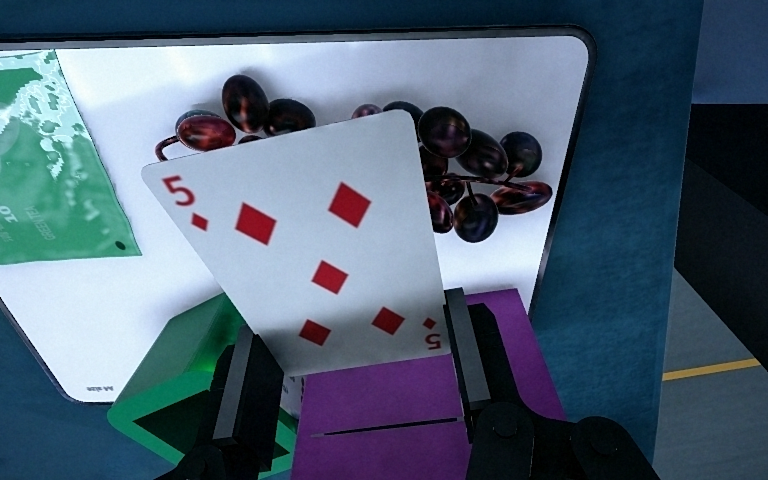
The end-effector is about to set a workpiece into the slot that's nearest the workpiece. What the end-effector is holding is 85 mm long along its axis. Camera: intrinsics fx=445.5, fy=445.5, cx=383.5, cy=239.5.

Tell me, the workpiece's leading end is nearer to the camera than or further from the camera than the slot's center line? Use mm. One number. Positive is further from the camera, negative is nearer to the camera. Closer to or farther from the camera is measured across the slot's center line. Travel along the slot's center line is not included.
-13.8
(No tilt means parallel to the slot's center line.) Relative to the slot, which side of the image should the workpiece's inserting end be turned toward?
Left
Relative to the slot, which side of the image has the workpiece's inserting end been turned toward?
Right
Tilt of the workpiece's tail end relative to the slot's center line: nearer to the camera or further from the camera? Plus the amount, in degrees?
7° nearer
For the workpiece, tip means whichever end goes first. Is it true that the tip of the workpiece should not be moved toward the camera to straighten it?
No
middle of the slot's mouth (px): [389, 426]
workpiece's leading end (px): [367, 365]
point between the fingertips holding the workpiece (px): [357, 331]
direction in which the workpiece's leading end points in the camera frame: [0.20, 0.71, 0.68]
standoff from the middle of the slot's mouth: 57.4 mm
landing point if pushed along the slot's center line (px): [395, 457]
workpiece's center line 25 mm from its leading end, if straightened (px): [351, 310]
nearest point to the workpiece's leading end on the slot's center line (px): [362, 334]
